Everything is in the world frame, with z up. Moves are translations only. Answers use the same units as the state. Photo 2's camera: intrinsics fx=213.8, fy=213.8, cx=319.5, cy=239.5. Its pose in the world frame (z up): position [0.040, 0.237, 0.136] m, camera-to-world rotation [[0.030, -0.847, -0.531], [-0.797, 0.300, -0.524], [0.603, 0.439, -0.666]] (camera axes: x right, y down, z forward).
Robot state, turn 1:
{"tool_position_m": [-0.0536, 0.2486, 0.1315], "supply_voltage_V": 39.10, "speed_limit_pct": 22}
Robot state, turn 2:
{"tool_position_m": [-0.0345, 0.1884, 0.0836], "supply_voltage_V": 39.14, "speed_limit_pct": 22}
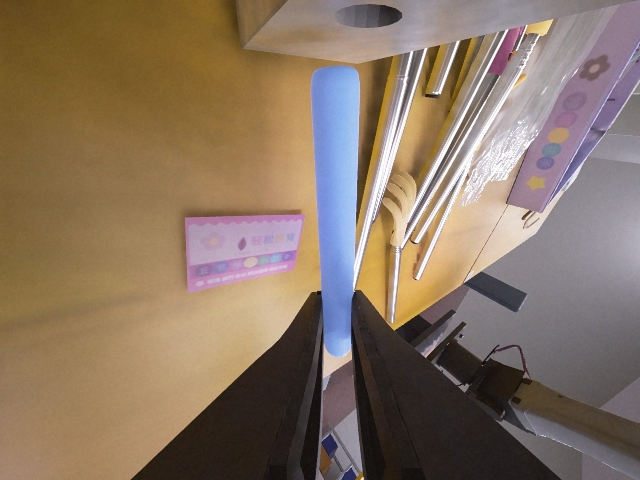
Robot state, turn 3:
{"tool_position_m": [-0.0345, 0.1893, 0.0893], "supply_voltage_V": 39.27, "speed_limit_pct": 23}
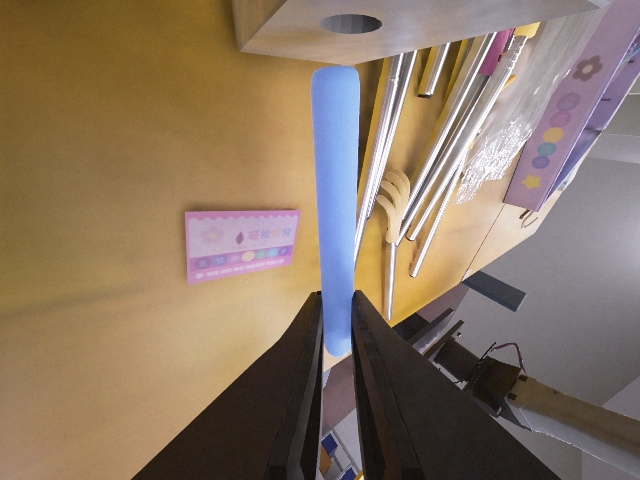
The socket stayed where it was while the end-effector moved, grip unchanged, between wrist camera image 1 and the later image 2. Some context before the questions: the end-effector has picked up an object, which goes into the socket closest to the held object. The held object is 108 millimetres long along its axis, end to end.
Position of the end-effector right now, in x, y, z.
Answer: [-0.0345, 0.1893, 0.0893]
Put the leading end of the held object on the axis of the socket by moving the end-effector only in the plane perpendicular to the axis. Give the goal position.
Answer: [-0.0345, 0.1889, 0.0935]
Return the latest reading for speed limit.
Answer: 23%
